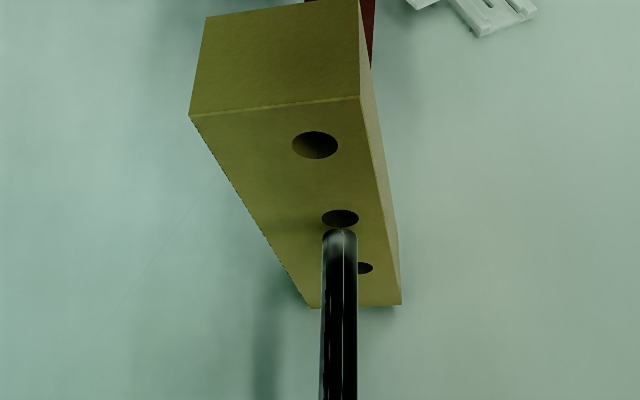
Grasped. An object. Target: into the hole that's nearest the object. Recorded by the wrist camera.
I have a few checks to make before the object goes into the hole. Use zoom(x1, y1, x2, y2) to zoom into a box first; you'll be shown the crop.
zoom(260, 190, 430, 360)
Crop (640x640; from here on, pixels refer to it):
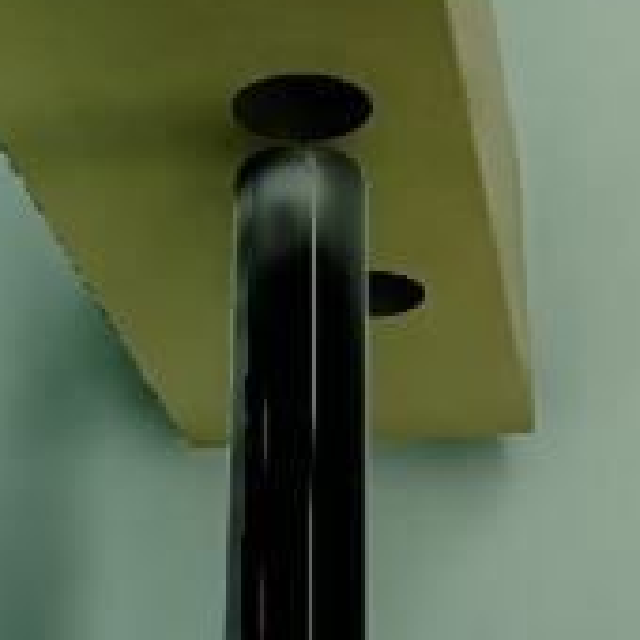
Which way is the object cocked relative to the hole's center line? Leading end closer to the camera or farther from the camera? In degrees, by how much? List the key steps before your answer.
Leading end at (301, 162)
30 mm back along its center line: (296, 522)
If it were straight, that would be at (300, 513)
The difference has a component of 10.9 px farther from the camera
At about 4.01 px/mm, that's 10.9 / 4.01 = 2.7 mm
Its tail end leans asin(2.7 / 30) = 5° that way, so its leading end points closer to the camera
=> Closer, 5 degrees
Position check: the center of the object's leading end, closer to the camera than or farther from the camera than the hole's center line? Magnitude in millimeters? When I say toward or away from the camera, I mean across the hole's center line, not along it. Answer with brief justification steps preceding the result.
Leading end at (301, 162), hole at (301, 108)
Gap along the axis ≈ 4.1 mm
Pushed straight in, it lands at (301, 118)
Its miss has a component of 10.0 px farther from the camera
Scale that way ≈ 5.67 px/mm
Offset = 10.0 / 5.67 = 1.8 mm
=> Farther, 1.8 mm
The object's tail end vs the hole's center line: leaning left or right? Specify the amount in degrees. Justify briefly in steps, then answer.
Leading end at (301, 162)
30 mm back along its center line: (296, 522)
If it were straight, that would be at (300, 513)
The difference has a component of 3.9 px left
At about 13.04 px/mm, that's 3.9 / 13.04 = 0.3 mm
Its tail end leans asin(0.3 / 30) = 1° that way, so its leading end points right
=> Left, 1 degree
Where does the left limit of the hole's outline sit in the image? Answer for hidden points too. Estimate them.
(231, 108)
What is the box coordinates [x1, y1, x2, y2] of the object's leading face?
[237, 137, 365, 185]
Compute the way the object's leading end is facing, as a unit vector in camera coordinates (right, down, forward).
[0.03, -0.90, 0.43]
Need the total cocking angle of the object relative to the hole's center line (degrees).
5 degrees
